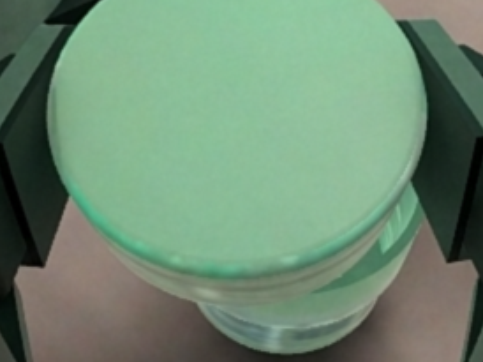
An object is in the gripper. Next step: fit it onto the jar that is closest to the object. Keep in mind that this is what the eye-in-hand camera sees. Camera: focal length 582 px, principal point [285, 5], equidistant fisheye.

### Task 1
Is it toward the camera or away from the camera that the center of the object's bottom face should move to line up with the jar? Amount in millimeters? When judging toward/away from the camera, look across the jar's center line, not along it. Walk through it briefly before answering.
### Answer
Bottom at [239, 146], jar at [292, 163]
Gap along the axis ≈ 7.6 mm
Pushed straight on, it lands at [240, 171]
Its miss has a component of 8.3 px toward the camera
Scale that way ≈ 4.55 px/mm
Offset = 8.3 / 4.55 = 1.8 mm
=> away, 1.8 mm
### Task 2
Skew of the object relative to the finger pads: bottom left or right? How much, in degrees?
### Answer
0 deg
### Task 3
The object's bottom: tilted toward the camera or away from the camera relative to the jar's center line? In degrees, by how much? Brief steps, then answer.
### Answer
Bottom at [239, 146]
20 mm back along its center line: [234, 81]
If it were straight, that would be at [235, 64]
The difference has a component of 15.7 px toward the camera
At about 5.11 px/mm, that's 15.7 / 5.11 = 3.1 mm
Its rear end leans asin(3.1 / 20) = 9° that way, so its bottom points away from the camera
=> away, 9 deg
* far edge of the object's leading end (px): [245, 19]
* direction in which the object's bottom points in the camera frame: [-0.04, 0.66, 0.75]
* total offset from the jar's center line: 9.6 mm
